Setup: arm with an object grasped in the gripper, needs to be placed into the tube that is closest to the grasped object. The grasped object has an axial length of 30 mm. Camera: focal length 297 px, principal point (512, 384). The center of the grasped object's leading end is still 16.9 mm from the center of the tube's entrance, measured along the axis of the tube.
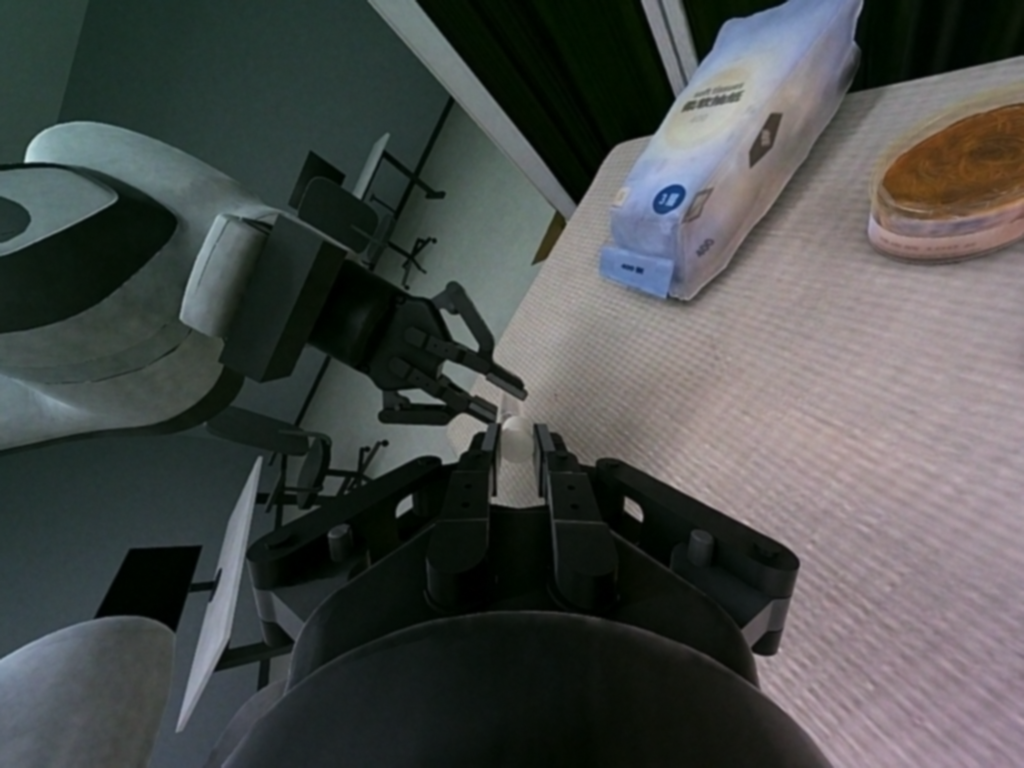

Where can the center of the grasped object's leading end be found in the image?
(516, 428)

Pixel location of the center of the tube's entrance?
(510, 425)

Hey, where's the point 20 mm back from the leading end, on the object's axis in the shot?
(516, 439)

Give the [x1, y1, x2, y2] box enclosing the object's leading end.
[503, 415, 529, 440]

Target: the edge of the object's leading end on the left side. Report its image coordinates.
(503, 428)

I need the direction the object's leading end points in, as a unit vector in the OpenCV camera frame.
[0.01, -0.18, 0.98]

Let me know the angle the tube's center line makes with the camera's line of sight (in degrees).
19

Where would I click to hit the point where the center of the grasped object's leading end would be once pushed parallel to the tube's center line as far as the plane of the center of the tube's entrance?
(515, 419)

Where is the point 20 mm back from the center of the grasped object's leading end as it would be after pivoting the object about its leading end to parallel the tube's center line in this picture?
(517, 440)

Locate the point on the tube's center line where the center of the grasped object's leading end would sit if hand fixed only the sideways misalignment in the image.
(510, 434)

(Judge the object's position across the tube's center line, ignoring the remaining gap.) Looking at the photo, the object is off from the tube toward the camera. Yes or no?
Yes
